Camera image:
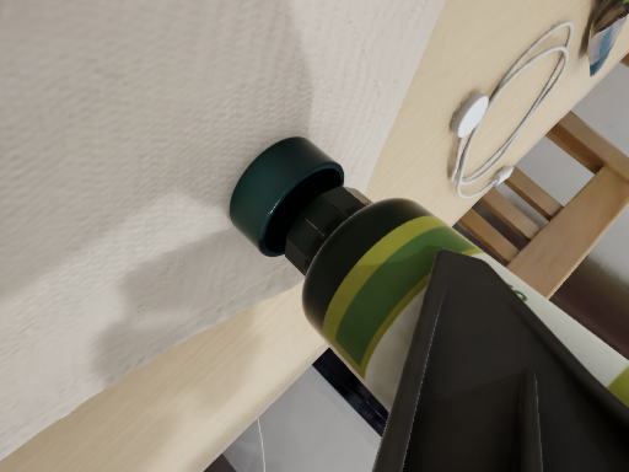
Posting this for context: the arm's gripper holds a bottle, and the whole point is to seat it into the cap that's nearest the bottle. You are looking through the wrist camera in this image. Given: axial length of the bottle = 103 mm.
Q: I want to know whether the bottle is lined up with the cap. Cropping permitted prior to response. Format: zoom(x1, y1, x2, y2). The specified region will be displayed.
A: zoom(170, 140, 420, 390)
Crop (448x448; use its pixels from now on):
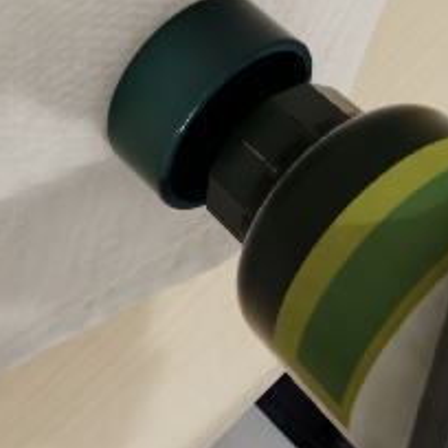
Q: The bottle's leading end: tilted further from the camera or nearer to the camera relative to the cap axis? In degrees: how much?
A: Further, 10°
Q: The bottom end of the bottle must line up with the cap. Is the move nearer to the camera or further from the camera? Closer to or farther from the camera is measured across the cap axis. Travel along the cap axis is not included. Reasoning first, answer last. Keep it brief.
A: Leading end at [277, 158], cap at [240, 128]
Gap along the axis ≈ 7.6 mm
Pushed straight in, it lands at [249, 133]
Its miss has a component of 10.5 px further from the camera
Scale that way ≈ 2.24 px/mm
Offset = 10.5 / 2.24 = 4.7 mm
Answer: Nearer
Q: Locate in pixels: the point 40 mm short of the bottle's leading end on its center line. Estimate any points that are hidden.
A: [432, 298]
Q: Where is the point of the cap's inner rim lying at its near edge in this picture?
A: [207, 99]
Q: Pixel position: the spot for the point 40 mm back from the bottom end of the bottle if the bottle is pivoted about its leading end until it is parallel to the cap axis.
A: [441, 303]
